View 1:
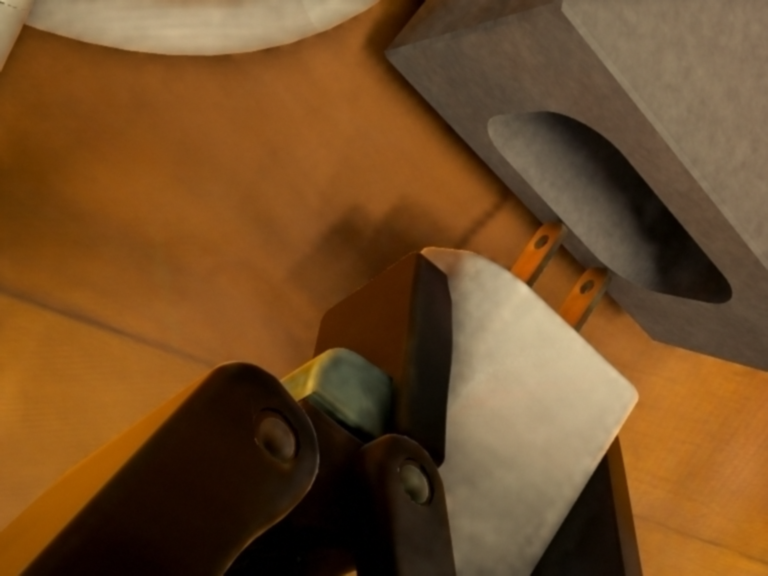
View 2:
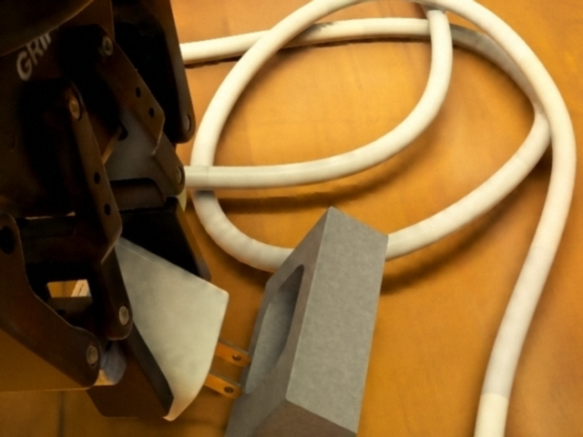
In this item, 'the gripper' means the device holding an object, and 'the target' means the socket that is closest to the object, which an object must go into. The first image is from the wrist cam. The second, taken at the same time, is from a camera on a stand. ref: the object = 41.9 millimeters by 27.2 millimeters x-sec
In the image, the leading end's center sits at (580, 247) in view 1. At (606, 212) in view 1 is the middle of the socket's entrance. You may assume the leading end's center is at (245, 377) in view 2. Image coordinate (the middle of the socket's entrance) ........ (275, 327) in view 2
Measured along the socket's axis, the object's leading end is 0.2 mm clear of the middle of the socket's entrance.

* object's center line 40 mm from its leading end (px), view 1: (451, 442)
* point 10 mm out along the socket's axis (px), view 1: (568, 264)
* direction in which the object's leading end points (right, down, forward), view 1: [0.57, -0.80, 0.19]
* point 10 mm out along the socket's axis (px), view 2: (246, 313)
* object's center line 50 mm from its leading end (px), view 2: (101, 306)
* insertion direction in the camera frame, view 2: [0.87, 0.45, 0.21]
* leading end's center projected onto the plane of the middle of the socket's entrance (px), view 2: (245, 378)
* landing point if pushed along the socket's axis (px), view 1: (581, 246)
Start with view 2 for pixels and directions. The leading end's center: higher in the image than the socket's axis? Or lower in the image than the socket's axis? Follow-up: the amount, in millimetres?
lower, 17.9 mm
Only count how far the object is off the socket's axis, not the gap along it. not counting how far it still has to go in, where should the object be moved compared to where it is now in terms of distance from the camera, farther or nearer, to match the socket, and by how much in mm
nearer, 5.3 mm
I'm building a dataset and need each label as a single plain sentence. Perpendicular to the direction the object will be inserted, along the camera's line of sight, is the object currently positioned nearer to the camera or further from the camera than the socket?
It is positioned further from the camera.
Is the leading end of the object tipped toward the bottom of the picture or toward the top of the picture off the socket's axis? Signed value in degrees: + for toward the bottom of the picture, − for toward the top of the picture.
0.8
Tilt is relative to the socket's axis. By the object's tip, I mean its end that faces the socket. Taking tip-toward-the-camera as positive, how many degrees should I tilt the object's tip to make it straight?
2.6 degrees
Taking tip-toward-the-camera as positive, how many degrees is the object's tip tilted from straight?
-2.6 degrees
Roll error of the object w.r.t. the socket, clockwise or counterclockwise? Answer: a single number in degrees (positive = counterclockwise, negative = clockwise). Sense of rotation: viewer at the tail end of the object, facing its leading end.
1.0
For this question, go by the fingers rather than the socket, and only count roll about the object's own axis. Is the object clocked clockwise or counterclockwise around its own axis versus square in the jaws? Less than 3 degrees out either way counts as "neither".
neither
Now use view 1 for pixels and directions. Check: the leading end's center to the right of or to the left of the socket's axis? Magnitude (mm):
left, 0.1 mm
